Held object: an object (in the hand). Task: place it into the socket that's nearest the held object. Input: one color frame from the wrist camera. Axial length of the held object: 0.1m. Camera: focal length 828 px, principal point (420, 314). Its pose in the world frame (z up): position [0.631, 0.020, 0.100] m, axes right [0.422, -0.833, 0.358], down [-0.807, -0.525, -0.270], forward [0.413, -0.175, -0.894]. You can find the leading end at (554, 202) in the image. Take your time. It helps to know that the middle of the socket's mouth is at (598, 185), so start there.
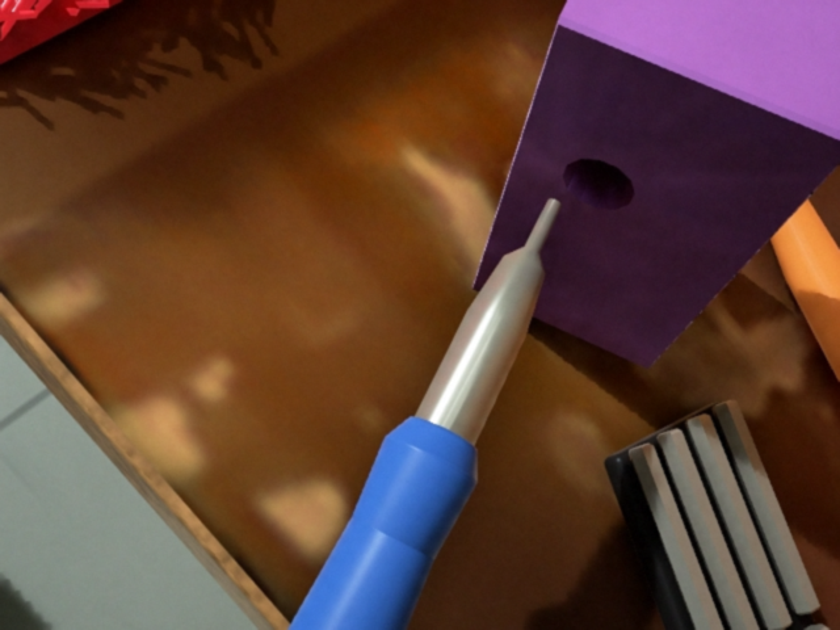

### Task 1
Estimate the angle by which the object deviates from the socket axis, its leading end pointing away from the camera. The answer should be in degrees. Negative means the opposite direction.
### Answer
-10
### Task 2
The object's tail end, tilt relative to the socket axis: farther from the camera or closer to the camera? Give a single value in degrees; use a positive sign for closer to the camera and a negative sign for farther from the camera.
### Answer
-10
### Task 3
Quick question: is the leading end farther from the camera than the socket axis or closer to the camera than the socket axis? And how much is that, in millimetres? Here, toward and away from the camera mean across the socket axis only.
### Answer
Farther, 2.7 mm
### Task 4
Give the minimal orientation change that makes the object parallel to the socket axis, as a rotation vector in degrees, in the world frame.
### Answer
[0, 9, -2]
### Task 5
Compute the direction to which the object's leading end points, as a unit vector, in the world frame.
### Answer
[0.99, 0.04, 0.16]
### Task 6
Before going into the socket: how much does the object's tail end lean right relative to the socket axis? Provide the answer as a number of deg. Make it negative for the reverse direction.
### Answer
-1
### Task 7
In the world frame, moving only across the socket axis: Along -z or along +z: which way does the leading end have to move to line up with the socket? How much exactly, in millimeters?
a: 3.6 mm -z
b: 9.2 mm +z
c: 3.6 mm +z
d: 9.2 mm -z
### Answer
c
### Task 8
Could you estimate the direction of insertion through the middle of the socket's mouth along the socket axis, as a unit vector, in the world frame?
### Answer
[1.00, 0.00, 0.00]
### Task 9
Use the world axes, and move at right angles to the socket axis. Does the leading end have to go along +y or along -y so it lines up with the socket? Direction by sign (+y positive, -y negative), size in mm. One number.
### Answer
-2.3
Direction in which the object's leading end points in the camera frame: [0.44, -0.86, 0.25]
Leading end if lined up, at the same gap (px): (590, 201)
